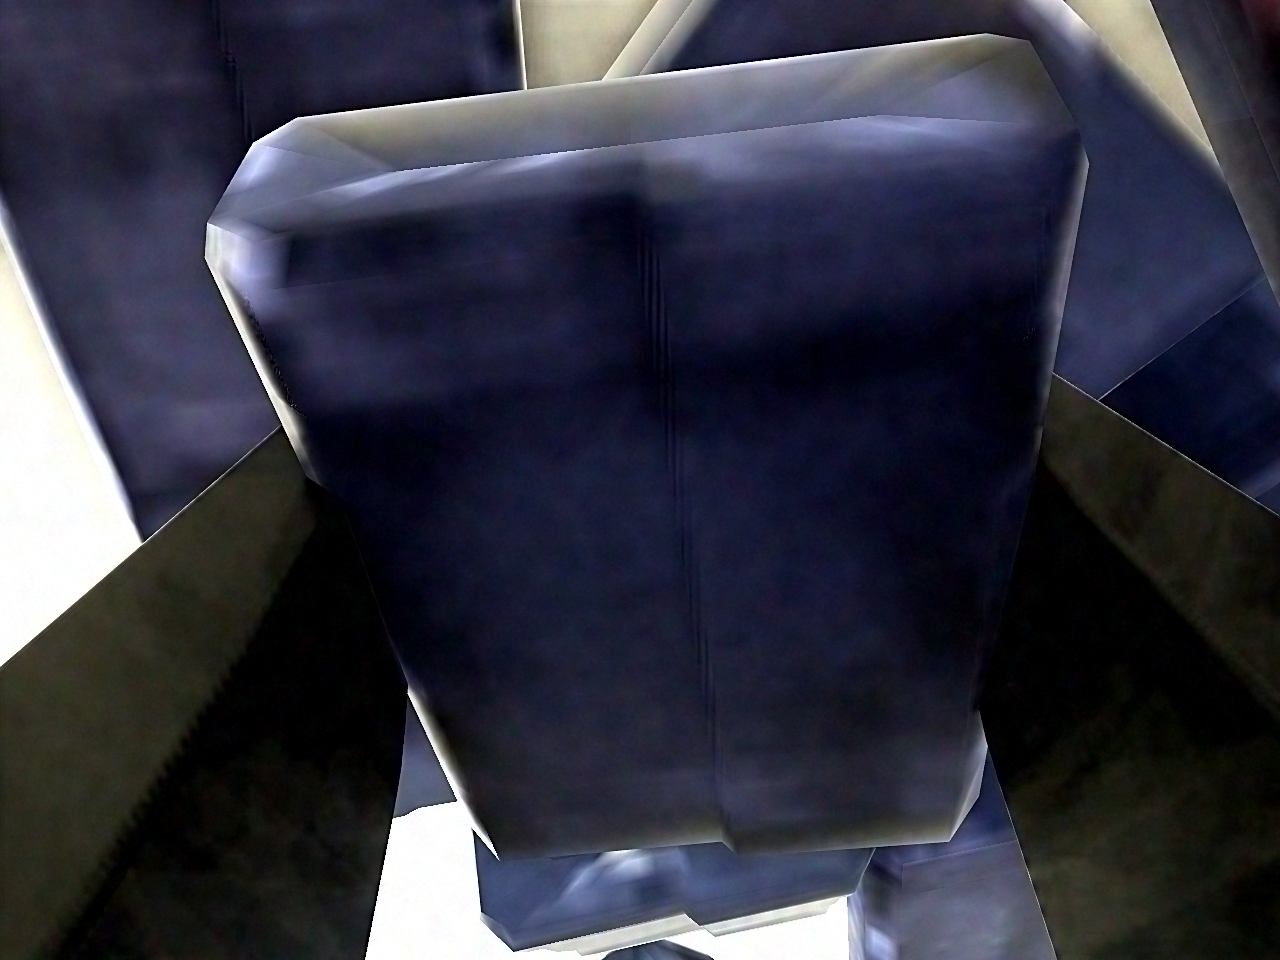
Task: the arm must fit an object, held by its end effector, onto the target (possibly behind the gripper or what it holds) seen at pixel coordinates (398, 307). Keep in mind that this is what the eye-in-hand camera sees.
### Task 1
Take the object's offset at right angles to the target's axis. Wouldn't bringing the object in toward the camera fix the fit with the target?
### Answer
Yes
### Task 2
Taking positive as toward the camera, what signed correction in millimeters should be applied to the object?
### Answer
+3.2 mm
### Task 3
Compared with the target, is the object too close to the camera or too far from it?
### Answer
Too far
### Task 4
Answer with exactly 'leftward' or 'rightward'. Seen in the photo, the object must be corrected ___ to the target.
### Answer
leftward
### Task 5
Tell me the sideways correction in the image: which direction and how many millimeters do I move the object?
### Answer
Left, 17.3 mm
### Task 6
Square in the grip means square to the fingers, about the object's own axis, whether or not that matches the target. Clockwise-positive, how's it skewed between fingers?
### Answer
-6°
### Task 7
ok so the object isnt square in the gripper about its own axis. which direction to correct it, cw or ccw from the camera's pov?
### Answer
cw
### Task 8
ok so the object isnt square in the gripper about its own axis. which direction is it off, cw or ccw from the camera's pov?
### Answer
ccw
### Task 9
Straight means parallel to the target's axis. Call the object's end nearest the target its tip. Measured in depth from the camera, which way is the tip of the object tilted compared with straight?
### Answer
Toward the camera
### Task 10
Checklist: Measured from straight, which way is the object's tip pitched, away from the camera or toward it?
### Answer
The tip is pitched 5° toward the camera.
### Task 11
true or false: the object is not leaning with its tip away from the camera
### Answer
true
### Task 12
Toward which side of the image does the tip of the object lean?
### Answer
Right
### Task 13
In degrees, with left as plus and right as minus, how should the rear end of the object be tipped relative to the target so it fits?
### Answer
-6°
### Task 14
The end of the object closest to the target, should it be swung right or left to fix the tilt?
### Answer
It should be swung left.
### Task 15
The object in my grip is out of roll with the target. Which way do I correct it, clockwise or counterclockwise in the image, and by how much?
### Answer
Clockwise, by 6°.
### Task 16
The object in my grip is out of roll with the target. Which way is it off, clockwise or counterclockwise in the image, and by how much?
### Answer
Counterclockwise, by 6°.
